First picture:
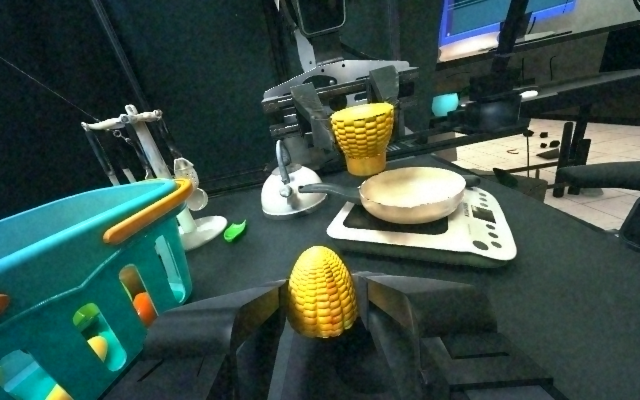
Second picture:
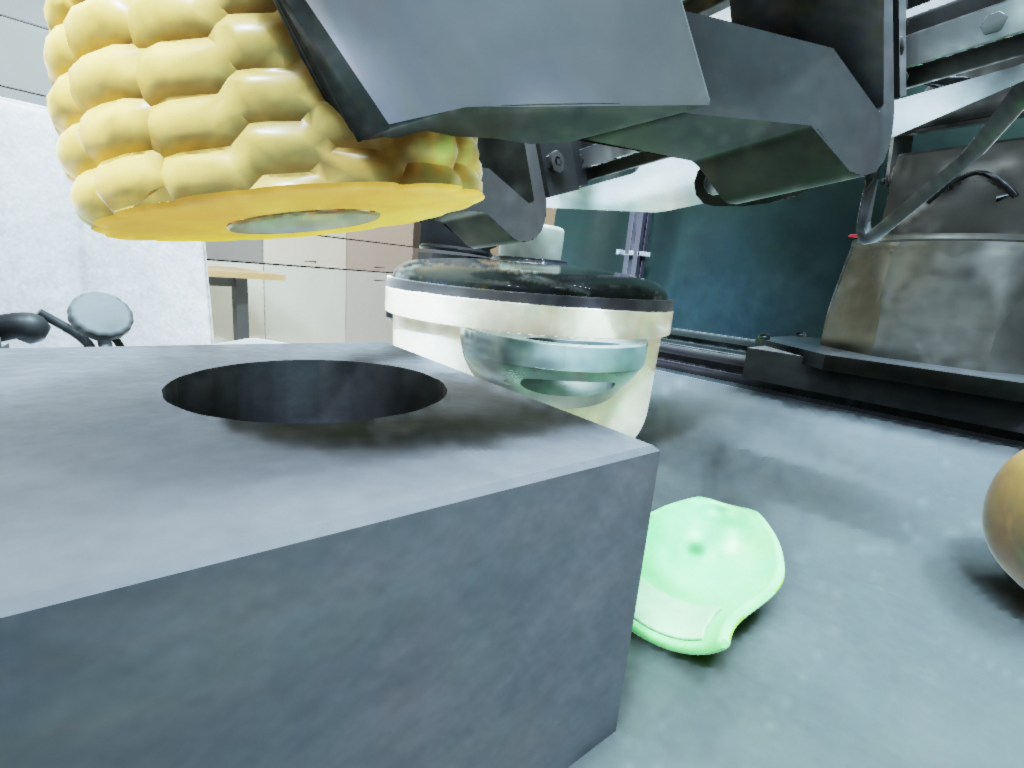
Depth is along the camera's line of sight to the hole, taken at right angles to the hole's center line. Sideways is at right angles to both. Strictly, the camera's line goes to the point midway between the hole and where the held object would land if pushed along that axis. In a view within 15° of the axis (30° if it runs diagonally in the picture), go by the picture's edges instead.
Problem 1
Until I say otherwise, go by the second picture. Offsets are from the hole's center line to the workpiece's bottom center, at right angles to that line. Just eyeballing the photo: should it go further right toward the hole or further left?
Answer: It should go further right.
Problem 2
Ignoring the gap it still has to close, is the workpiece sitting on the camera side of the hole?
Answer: Yes
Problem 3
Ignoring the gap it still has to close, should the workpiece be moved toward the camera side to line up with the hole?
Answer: No
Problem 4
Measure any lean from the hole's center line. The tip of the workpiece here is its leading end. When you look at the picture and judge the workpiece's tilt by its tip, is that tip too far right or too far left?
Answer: The tip is too far right.
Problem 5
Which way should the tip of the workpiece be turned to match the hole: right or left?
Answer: Left
